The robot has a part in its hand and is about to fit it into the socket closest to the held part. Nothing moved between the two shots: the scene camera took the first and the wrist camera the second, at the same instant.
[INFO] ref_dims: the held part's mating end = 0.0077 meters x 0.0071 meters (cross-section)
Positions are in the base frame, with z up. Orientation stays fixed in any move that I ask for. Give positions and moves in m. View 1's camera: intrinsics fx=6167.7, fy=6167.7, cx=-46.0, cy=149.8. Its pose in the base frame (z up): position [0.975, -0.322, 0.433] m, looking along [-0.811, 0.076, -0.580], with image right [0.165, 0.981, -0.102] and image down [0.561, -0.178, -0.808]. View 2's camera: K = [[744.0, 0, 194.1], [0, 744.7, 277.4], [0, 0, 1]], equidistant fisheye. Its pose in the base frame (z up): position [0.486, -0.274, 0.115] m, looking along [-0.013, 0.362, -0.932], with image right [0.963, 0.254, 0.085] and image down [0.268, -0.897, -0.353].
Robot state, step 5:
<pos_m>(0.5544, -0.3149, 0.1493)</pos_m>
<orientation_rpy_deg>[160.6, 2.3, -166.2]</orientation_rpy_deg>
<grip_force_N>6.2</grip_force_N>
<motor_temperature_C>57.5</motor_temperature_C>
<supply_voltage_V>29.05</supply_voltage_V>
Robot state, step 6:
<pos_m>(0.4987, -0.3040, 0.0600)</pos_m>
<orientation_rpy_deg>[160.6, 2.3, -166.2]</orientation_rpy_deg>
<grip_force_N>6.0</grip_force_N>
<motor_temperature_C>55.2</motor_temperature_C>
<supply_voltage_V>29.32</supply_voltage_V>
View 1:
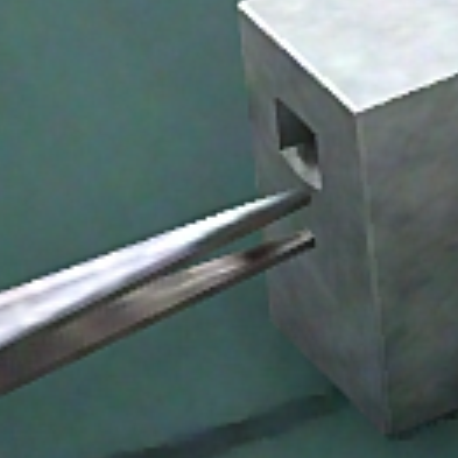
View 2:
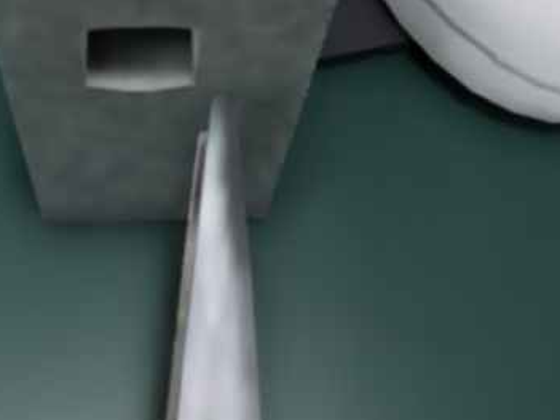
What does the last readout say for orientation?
[160.6, 2.3, -166.2]
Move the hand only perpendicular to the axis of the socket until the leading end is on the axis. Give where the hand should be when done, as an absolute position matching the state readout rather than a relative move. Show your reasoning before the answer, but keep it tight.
Now at (0.4987, -0.3040, 0.0600)
Move by (-0.0058, -0.0018, 0.0042)
x: 0.4987 - 0.0058 = 0.4929
y: -0.3040 - 0.0018 = -0.3058
z: 0.0600 + 0.0042 = 0.0642
Final answer: (0.4929, -0.3058, 0.0642)
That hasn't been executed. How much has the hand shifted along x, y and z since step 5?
(-0.0557, 0.0109, -0.0893)
